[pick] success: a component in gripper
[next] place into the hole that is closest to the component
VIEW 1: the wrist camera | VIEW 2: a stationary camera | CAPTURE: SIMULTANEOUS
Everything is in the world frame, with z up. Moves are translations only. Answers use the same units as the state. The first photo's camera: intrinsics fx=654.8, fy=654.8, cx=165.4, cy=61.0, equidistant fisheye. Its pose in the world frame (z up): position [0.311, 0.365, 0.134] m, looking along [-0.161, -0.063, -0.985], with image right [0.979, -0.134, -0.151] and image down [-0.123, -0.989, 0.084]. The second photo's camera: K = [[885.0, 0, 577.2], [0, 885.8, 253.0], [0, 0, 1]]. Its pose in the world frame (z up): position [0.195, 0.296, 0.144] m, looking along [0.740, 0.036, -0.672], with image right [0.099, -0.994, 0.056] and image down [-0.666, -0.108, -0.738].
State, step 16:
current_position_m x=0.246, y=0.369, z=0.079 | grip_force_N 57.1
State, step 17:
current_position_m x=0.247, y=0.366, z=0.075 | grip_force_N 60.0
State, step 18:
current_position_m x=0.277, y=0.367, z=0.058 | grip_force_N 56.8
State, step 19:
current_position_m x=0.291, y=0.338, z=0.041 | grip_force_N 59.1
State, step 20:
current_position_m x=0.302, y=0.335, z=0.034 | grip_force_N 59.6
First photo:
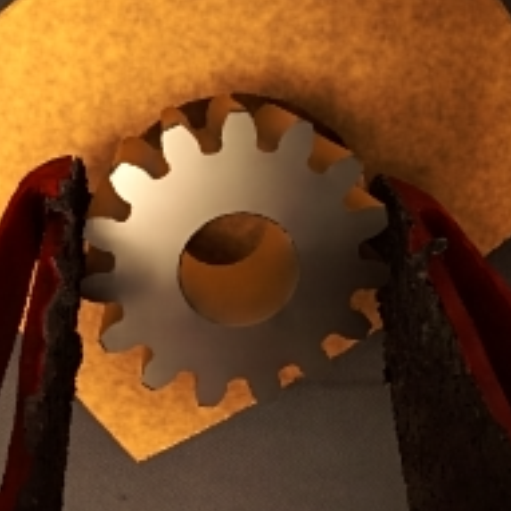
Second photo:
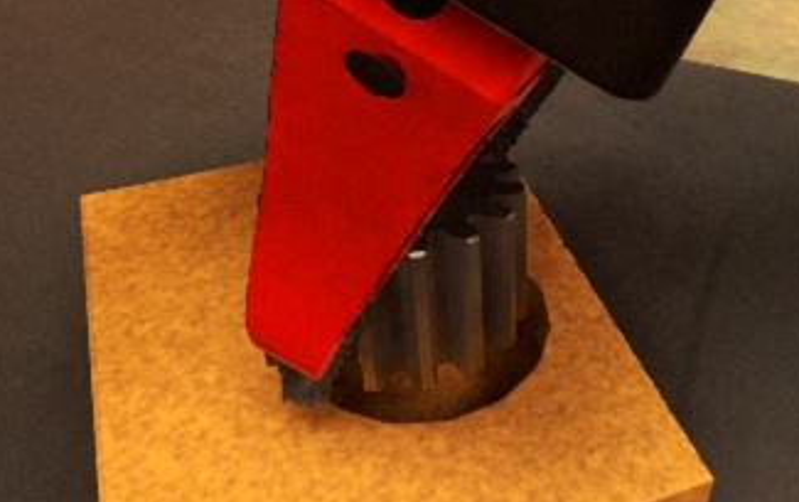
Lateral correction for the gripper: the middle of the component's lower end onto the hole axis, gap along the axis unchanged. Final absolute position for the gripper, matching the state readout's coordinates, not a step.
x=0.304, y=0.333, z=0.034
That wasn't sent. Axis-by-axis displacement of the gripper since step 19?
x=0.011, y=-0.003, z=-0.007
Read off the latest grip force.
59.6 N
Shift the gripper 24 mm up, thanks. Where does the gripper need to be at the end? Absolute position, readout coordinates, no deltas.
x=0.302, y=0.335, z=0.058
